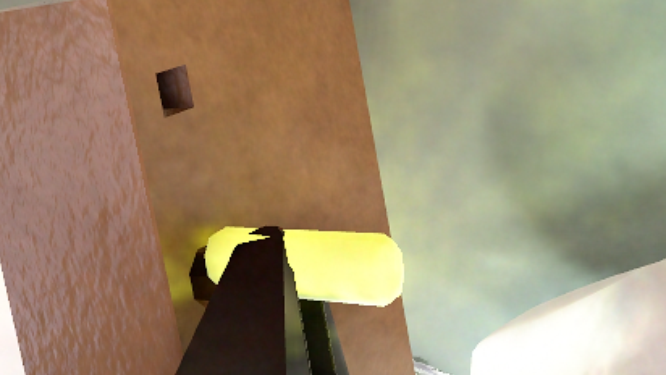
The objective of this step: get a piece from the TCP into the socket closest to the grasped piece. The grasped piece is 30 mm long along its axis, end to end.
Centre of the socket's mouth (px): [212, 276]
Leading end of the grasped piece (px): [217, 258]
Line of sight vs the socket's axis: 48°

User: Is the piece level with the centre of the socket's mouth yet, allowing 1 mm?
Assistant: Yes
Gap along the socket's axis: 0.02 cm
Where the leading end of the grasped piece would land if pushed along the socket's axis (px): [216, 258]

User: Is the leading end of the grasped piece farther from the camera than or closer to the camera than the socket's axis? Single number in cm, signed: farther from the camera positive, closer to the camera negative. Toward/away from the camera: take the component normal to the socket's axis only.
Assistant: +0.06

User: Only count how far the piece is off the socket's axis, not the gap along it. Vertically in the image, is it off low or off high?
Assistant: High
